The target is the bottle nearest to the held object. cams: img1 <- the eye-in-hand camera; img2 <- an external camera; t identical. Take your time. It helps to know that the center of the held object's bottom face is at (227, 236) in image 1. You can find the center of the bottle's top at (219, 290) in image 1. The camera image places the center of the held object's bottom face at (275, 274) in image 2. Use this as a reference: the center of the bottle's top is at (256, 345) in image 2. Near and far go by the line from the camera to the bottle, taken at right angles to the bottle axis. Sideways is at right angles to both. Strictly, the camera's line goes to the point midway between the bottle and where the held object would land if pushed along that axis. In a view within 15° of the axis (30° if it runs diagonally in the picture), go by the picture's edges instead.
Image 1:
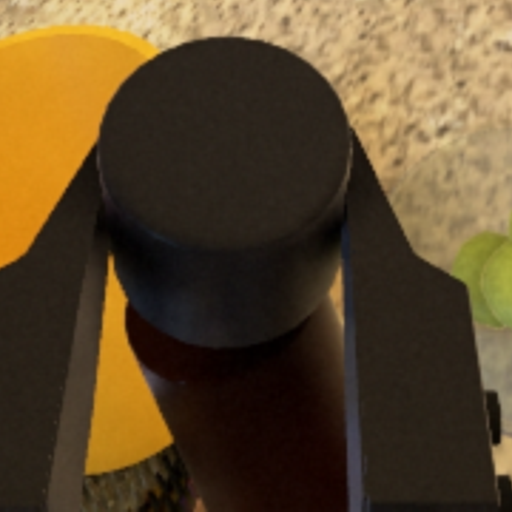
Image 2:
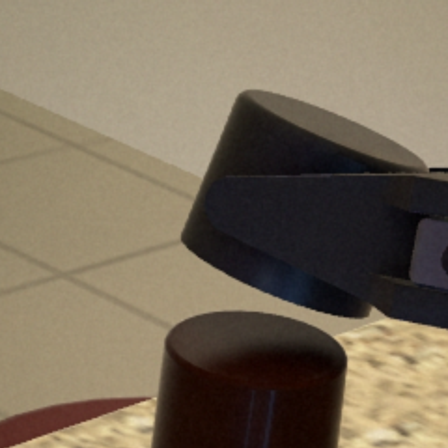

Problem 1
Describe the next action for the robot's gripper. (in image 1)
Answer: Swing the held object's tail end 10 degrees left and 15 degrees away from the camera, pivoting on its leading end. Move the held object 3.8 mm left and 1.5 mm away from the camera. Then slide it straight on.

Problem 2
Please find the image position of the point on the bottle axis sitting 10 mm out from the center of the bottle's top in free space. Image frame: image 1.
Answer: (199, 242)

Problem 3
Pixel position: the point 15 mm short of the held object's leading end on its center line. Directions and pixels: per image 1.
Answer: (225, 173)

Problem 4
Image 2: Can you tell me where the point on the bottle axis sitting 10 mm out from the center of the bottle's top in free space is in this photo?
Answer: (264, 285)

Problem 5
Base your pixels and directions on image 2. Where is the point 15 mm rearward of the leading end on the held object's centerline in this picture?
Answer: (313, 183)

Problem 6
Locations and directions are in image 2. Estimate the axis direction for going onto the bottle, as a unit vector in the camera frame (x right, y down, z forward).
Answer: [-0.11, 0.89, 0.44]

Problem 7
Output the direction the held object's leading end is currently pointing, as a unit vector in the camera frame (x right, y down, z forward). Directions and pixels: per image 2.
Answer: [-0.38, 0.89, 0.25]

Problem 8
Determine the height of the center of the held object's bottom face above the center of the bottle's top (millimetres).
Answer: 10.4

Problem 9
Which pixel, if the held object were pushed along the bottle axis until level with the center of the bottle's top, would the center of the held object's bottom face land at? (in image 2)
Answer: (268, 337)

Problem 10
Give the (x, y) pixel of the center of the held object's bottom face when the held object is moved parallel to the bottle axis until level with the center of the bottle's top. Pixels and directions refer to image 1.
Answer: (248, 286)

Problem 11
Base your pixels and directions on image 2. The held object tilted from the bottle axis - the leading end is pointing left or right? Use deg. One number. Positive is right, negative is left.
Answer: -15

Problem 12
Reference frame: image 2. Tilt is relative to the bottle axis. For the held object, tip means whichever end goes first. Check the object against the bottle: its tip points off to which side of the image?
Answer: Left
